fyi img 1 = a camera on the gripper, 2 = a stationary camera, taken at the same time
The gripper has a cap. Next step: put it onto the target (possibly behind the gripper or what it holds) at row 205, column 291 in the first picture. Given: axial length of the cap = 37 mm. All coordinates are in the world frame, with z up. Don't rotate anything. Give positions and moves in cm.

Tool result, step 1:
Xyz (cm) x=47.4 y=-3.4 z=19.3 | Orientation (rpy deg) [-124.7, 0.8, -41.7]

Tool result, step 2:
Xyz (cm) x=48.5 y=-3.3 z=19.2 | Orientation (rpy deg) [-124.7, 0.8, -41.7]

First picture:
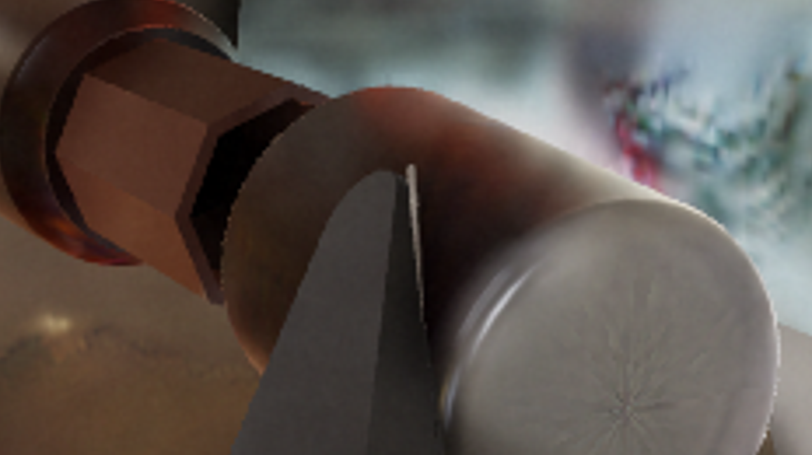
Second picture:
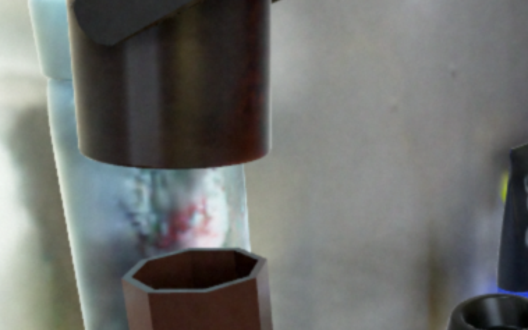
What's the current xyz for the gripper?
x=48.5 y=-3.3 z=19.2
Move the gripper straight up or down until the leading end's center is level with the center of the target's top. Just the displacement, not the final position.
x=0.0 y=0.0 z=-2.1
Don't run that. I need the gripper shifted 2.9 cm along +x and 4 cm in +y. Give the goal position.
x=51.4 y=0.7 z=19.2
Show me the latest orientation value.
[-124.7, 0.8, -41.7]
